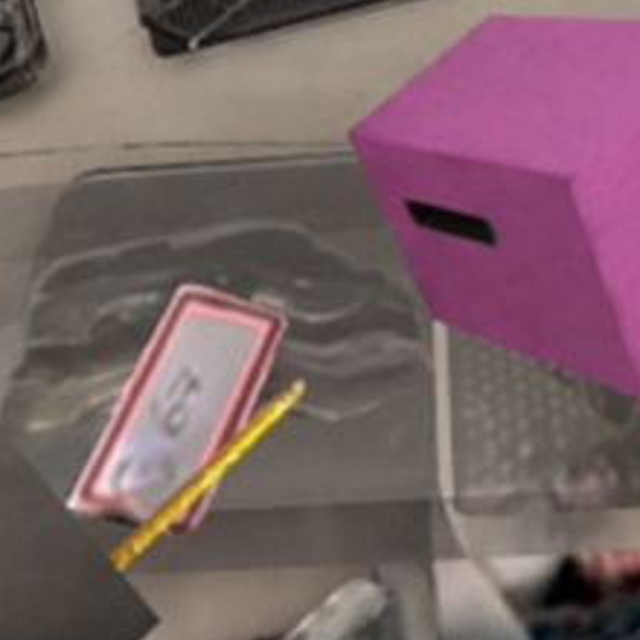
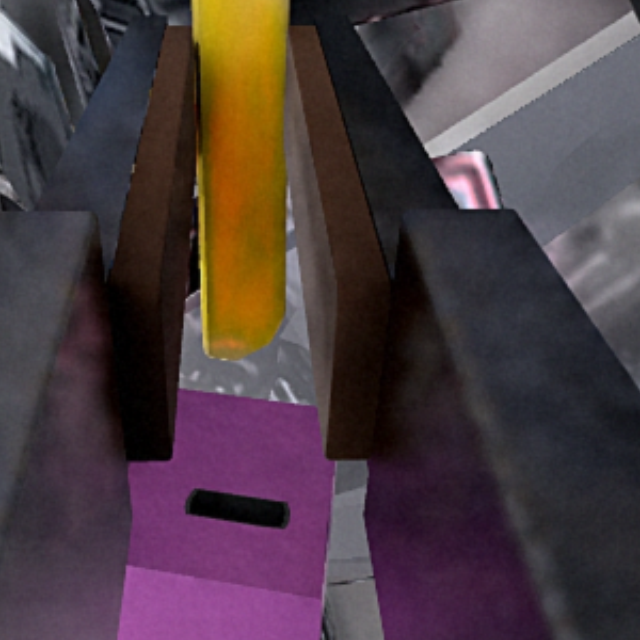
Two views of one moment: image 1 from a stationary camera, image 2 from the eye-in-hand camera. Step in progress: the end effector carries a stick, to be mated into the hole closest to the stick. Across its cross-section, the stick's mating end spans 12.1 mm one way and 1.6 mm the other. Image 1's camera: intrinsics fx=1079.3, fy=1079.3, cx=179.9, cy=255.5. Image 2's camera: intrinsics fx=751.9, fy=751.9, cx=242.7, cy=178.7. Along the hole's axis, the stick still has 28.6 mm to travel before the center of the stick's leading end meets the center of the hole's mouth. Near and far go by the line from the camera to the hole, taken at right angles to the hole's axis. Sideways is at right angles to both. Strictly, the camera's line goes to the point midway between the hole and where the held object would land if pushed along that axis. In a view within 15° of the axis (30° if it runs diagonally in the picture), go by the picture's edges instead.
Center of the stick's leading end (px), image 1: [300, 383]
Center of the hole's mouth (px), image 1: [448, 221]
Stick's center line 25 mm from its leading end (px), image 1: [152, 522]
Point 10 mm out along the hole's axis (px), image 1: [395, 268]
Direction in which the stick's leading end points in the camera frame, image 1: [0.73, -0.63, 0.26]
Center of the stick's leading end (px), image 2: [243, 357]
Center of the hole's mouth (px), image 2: [237, 508]
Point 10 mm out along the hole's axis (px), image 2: [235, 467]
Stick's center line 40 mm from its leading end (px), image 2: [241, 93]
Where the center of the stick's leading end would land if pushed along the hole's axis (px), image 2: [246, 487]
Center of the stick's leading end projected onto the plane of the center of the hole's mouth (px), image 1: [455, 244]

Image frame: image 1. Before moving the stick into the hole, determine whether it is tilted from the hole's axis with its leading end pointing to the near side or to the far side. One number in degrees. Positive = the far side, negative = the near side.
-1.4

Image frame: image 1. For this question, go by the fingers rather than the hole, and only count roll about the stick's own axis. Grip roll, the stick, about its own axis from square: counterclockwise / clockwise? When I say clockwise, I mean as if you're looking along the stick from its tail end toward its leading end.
Counterclockwise

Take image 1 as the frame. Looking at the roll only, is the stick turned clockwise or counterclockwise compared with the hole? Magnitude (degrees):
Counterclockwise, 34.0 deg

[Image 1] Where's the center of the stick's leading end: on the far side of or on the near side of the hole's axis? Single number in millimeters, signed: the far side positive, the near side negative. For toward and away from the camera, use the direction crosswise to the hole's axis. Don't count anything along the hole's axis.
+3.0

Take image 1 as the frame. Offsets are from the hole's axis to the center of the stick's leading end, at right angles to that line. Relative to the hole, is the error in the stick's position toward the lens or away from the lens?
Away from the lens

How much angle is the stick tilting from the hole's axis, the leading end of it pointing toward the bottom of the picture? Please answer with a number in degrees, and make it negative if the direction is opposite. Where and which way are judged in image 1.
-1.2
